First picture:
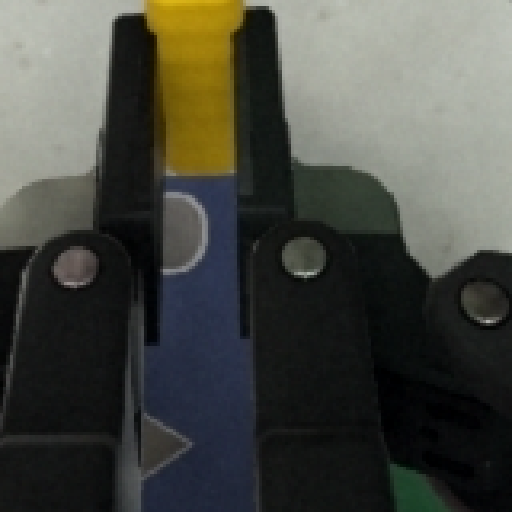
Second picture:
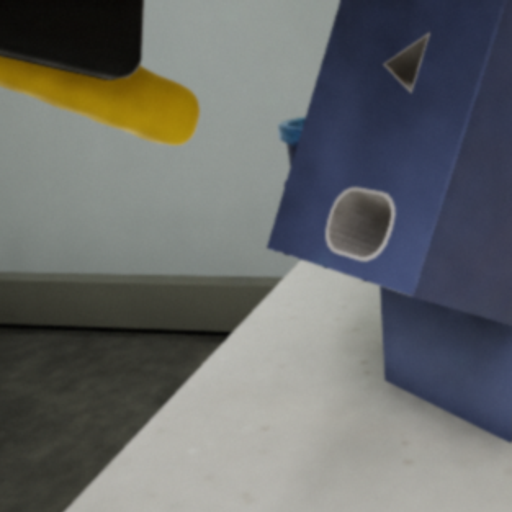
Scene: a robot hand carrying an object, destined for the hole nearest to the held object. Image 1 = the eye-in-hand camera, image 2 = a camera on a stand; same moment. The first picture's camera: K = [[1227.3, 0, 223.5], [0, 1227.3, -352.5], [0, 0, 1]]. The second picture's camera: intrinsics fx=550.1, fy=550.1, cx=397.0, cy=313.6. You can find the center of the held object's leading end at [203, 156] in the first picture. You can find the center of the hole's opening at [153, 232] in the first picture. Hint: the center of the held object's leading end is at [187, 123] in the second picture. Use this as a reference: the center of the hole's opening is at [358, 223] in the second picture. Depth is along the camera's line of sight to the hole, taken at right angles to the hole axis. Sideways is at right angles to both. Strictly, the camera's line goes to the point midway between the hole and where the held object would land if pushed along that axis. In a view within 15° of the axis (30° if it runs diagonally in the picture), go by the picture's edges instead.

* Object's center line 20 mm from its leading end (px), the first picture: [199, 78]
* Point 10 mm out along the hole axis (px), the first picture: [150, 203]
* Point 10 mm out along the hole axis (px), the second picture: [322, 208]
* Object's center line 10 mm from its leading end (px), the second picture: [127, 98]
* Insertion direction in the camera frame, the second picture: [0.63, 0.15, 0.76]
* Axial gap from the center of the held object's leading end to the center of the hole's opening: 34.8 mm
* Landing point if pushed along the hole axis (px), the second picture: [336, 190]
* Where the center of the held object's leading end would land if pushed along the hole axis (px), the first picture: [208, 264]
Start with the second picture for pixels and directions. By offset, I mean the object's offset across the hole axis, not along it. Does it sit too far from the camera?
Yes.
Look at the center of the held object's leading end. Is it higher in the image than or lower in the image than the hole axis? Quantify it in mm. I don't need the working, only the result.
4.6 mm higher
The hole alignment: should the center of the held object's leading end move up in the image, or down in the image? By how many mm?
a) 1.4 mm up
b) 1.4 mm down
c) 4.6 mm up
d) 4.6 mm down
d
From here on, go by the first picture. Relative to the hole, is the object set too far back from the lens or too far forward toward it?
Too far forward toward the lens, 6.6 mm.
